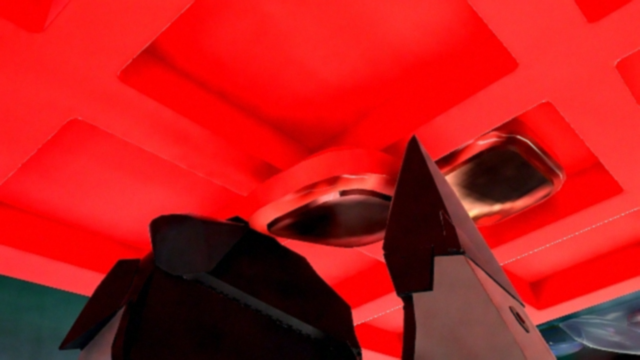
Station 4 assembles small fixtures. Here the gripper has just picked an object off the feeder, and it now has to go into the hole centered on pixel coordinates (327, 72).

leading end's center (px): [345, 183]
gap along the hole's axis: 6.1 mm
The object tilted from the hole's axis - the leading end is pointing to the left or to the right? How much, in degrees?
left, 0.2 deg
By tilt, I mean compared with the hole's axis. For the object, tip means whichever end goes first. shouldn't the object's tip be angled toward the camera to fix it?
no
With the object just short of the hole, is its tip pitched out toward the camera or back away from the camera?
Out toward the camera
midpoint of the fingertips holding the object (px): [350, 199]
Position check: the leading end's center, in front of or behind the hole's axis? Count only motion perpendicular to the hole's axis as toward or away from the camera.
behind
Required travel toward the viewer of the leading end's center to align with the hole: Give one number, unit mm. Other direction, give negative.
26.3
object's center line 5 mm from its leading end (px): [349, 204]
